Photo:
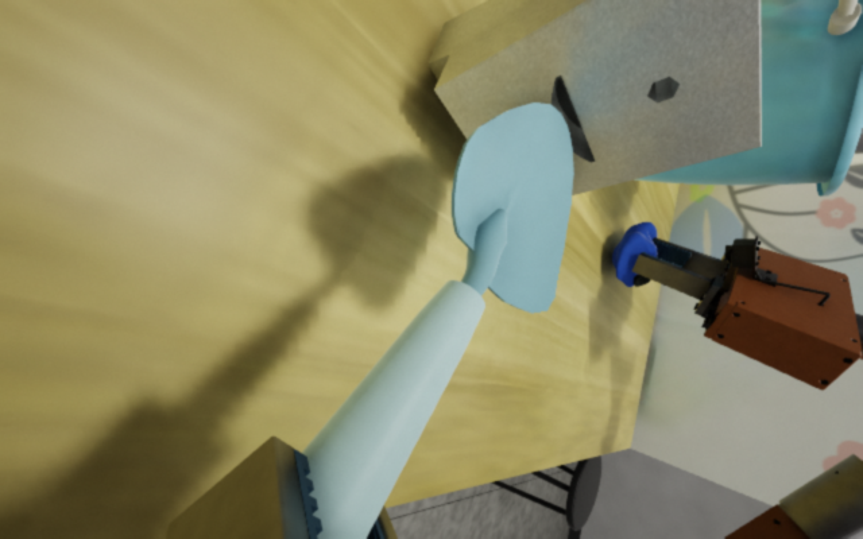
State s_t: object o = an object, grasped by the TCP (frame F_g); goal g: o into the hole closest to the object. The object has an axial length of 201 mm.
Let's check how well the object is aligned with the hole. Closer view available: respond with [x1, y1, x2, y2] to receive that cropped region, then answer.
[240, 0, 770, 530]
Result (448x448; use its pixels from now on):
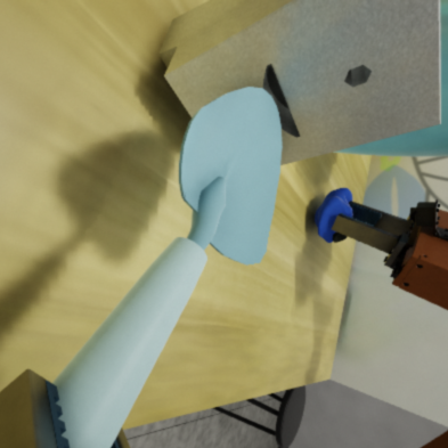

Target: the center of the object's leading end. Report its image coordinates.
(276, 109)

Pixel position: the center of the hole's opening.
(276, 107)

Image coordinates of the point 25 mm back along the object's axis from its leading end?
(259, 133)

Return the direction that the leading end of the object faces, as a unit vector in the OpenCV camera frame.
[0.54, -0.69, 0.48]

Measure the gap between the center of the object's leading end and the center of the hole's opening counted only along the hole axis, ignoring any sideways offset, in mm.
2

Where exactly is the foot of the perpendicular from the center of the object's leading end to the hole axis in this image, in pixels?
(276, 109)

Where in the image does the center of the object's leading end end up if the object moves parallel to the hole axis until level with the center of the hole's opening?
(276, 106)

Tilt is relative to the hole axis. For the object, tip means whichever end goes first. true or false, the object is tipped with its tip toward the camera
false

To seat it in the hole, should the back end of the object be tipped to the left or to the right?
right

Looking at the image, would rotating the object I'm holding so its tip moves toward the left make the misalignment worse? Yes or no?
No
